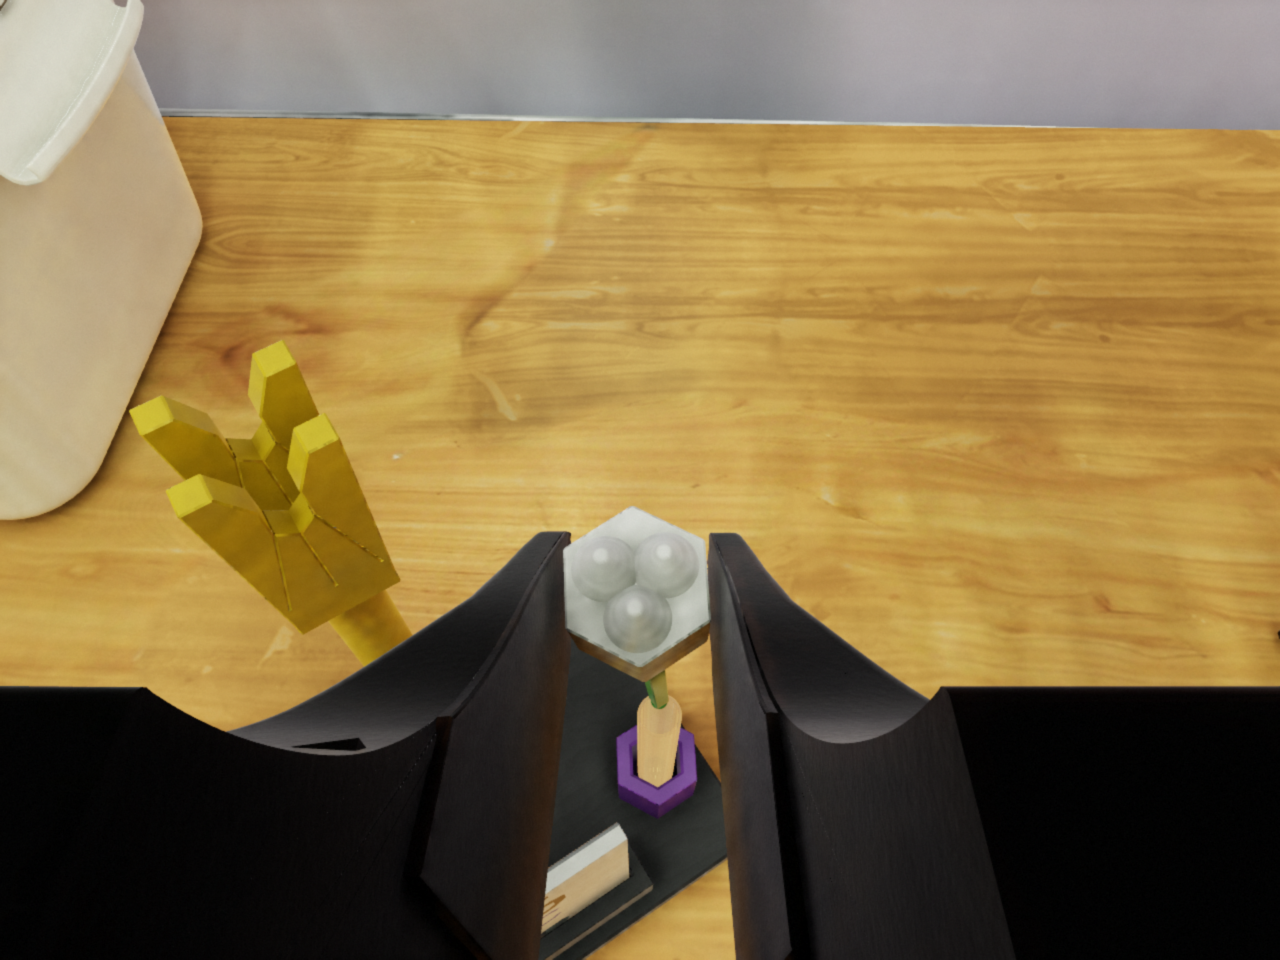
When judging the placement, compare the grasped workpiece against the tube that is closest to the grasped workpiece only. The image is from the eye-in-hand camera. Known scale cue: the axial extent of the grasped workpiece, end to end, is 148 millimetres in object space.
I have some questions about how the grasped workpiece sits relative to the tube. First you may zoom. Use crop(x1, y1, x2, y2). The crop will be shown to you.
crop(620, 660, 730, 770)
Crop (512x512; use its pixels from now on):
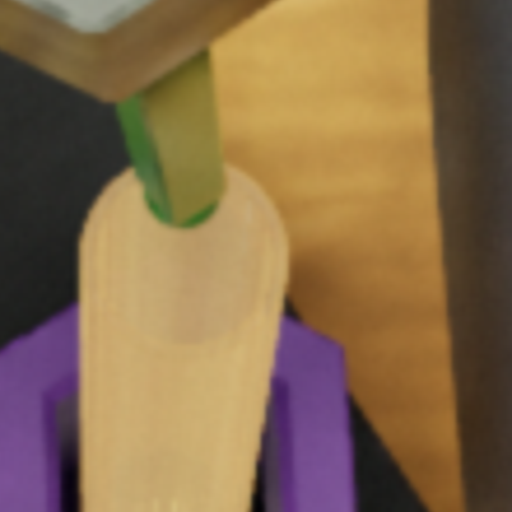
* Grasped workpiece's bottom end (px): (183, 192)
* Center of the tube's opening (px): (184, 255)
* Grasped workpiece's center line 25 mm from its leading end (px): (173, 140)
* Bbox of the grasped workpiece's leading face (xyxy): [147, 155, 220, 230]
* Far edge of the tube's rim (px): (191, 168)
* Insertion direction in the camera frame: [0.00, 0.48, 0.87]
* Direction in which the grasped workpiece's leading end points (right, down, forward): [0.04, 0.33, 0.94]
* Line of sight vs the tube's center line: 15 deg
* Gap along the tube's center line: 11.9 mm
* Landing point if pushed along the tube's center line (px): (179, 248)
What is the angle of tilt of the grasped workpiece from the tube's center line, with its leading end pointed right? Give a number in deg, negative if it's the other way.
2
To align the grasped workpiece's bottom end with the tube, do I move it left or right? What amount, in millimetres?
0.3 mm right
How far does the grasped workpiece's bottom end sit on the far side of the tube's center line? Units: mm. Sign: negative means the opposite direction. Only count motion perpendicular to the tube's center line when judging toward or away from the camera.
0.4
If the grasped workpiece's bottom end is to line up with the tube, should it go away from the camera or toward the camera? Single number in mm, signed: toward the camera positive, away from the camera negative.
0.4
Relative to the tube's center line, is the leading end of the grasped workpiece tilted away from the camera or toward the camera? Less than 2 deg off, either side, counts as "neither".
Away
